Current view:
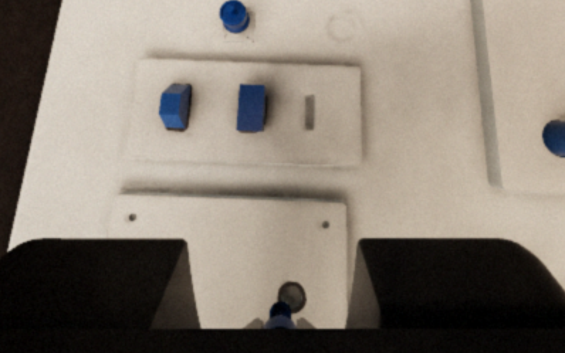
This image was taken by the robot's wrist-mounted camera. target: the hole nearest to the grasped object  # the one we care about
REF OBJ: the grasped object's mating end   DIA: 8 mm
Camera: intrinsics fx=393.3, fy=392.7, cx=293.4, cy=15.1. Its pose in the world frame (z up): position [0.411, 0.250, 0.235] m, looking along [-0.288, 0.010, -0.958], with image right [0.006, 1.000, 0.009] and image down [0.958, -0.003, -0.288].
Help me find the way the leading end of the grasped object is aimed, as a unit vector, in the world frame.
[-0.02, -0.01, -1.00]
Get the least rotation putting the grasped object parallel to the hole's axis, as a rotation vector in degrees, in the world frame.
[1, -1, 0]
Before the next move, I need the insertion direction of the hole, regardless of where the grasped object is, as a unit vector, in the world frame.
[0.00, 0.00, -1.00]
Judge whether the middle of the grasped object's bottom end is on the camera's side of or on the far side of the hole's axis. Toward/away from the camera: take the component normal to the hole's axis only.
Camera's side
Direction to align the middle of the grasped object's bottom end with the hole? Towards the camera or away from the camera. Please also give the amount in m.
Away, 0.006 m
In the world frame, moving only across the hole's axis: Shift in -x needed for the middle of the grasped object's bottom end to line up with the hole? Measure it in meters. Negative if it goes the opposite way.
-0.006
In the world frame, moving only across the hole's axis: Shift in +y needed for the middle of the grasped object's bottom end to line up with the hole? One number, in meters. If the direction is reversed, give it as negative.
0.004
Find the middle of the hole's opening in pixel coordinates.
x=291, y=297
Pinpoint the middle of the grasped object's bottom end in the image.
x=280, y=313
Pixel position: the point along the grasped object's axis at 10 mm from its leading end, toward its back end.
x=279, y=326
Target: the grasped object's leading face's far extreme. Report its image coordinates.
x=280, y=326
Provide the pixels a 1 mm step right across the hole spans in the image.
2.3
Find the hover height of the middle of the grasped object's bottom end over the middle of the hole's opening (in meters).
0.032 m
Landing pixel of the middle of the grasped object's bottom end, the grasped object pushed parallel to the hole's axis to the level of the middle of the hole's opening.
x=282, y=282
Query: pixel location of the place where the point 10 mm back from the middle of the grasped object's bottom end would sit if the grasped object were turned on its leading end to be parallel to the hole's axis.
x=279, y=325
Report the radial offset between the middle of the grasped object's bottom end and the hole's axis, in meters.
0.007 m
